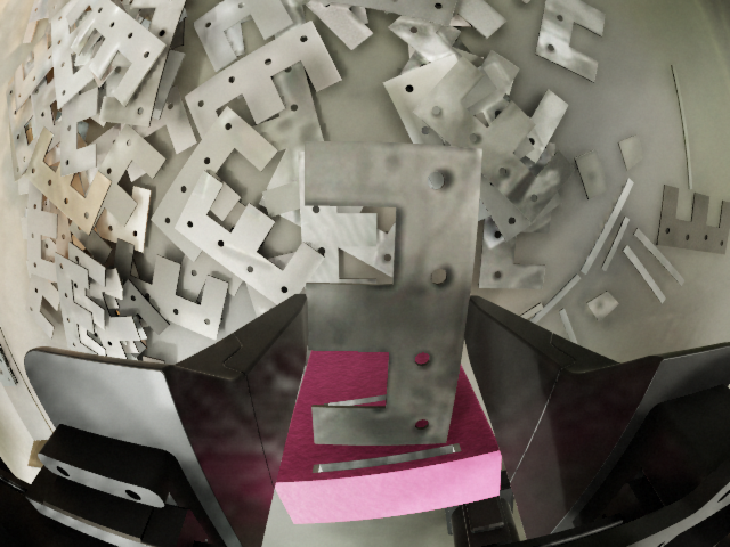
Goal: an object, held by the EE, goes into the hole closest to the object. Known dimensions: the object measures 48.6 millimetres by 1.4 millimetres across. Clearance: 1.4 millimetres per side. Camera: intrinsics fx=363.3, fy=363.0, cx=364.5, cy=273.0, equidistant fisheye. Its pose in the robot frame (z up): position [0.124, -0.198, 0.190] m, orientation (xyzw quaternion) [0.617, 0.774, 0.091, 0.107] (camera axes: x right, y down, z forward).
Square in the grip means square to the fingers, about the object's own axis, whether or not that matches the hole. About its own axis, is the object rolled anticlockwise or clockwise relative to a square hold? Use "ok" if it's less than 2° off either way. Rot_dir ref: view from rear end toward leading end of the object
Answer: ok
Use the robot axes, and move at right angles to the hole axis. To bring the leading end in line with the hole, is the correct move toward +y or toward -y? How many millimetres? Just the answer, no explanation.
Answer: 1 mm +y
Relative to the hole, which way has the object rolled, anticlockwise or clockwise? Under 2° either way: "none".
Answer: none
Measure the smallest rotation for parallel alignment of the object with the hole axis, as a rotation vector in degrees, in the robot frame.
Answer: [0, -1, 12]
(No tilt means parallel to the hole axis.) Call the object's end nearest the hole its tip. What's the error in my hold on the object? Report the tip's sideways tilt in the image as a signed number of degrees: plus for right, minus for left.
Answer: -12°
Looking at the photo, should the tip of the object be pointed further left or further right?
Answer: It should be pointed further right.
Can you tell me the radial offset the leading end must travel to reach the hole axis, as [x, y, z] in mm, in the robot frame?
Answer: [-0.2, 0.6, 1.5]
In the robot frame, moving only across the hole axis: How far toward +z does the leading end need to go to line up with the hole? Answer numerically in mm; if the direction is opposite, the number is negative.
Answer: 2
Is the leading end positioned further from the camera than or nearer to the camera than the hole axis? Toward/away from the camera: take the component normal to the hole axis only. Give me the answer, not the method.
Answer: further
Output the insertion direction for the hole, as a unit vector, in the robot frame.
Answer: [0.92, 0.39, 0.00]
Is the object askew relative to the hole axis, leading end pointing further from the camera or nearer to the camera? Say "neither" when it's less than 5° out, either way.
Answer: neither
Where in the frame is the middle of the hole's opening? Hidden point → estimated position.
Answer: (385, 460)
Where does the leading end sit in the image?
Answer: (380, 443)
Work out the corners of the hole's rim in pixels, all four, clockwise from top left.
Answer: (319, 464), (452, 444), (454, 452), (318, 472)
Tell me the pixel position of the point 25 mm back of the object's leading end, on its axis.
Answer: (384, 390)
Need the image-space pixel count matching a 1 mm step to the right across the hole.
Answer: 2.7
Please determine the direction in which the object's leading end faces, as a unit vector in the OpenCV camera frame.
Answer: [-0.02, 0.96, 0.29]
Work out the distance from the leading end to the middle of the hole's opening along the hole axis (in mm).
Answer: 8
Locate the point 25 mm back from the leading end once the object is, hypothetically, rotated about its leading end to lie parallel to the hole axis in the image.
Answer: (368, 390)
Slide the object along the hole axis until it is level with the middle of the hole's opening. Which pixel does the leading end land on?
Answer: (384, 457)
